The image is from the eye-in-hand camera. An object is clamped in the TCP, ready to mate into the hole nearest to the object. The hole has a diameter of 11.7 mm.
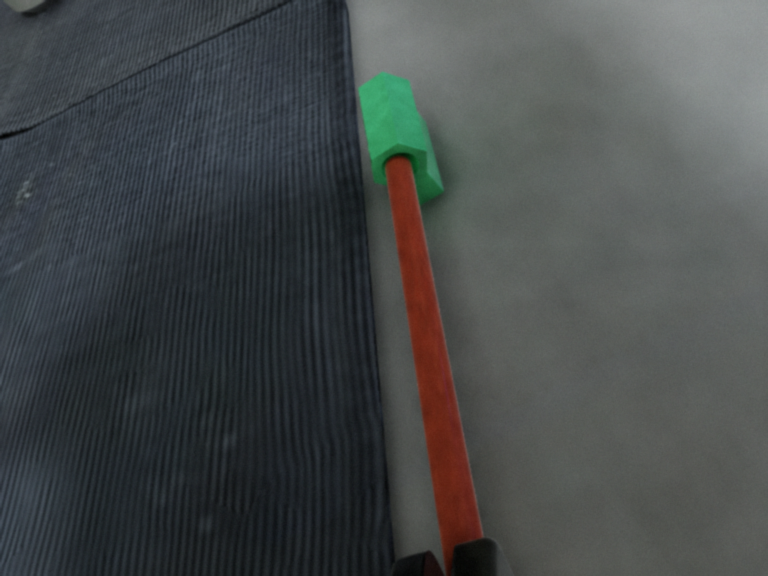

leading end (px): (397, 165)
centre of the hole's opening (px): (400, 167)
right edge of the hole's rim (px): (418, 163)
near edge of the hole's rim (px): (397, 153)
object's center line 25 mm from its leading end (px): (407, 221)
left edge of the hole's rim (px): (381, 171)
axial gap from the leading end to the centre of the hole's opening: 0.1 cm
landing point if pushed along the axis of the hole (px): (397, 163)
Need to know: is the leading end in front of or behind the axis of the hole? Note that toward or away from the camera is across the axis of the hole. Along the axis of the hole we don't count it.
in front
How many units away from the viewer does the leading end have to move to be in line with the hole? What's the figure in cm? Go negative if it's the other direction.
0.2
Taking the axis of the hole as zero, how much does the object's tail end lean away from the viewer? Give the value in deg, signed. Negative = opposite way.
-5
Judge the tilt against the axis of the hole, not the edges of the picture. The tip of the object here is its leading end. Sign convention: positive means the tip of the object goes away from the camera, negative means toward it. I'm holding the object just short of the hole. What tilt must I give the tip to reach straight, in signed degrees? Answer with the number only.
-5
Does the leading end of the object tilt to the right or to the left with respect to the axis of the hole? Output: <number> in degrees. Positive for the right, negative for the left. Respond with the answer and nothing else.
1
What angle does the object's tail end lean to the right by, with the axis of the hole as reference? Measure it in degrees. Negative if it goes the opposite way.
-1
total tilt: 5°
